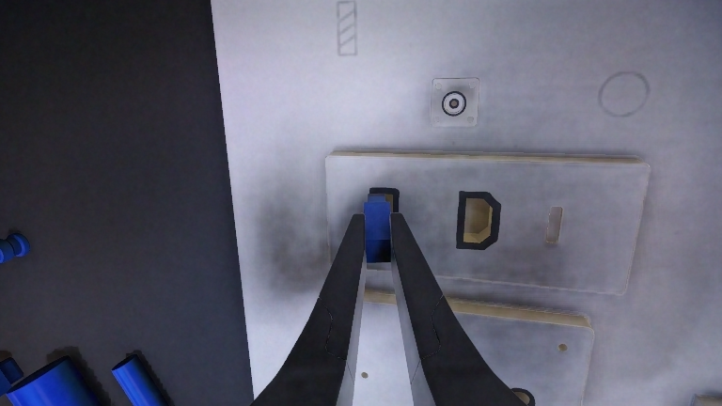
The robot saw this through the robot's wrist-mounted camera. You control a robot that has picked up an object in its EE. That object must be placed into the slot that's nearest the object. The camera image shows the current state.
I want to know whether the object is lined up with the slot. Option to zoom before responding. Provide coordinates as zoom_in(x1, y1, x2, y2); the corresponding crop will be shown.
zoom_in(310, 140, 430, 260)
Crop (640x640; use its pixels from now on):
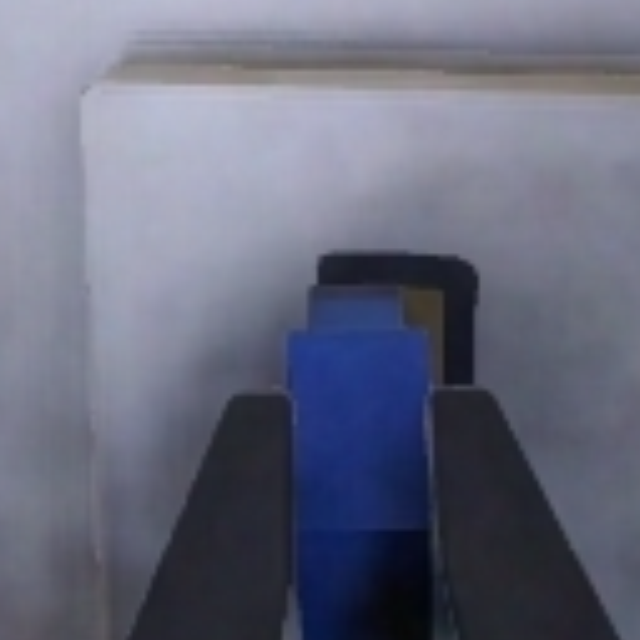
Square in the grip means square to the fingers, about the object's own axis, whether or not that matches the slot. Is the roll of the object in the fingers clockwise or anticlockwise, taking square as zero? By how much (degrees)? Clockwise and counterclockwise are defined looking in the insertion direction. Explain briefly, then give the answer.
Across its leading end, its midline runs from (312, 393) to (400, 390)
Square in the fingers, that would run from (312, 393) to (400, 390)
So it's rolled about 0°
Final answer: 0°
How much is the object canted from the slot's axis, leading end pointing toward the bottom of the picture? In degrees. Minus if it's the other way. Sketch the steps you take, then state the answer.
Leading end at (356, 392)
20 mm back along its center line: (364, 542)
If it were straight, that would be at (296, 481)
The difference has a component of 60.3 px toward the bottom of the picture
At about 13.97 px/mm, that's 60.3 / 13.97 = 4.3 mm
Its rear end leans asin(4.3 / 20) = 12° that way, so its leading end points toward the top of the picture
Final answer: -12
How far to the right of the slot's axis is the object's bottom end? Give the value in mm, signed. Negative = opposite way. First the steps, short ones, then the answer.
Leading end at (356, 392), slot at (395, 407)
Gap along the axis ≈ 3.3 mm
Pushed straight in, it lands at (365, 379)
Its miss has a component of 30.5 px to the left
Scale that way ≈ 12.83 px/mm
Offset = 30.5 / 12.83 = 2.4 mm
Final answer: -2.4
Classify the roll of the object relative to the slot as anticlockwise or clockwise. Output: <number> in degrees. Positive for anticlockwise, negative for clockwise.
0
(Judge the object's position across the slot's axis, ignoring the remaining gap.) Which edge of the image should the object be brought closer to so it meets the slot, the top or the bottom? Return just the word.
bottom
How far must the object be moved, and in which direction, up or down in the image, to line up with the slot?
2.1 mm down
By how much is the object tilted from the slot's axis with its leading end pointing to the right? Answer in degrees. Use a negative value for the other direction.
-13
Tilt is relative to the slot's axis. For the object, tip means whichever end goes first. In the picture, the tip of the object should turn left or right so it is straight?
right
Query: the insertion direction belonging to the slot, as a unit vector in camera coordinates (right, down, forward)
[0.24, -0.27, 0.93]
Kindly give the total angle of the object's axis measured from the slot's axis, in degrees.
18
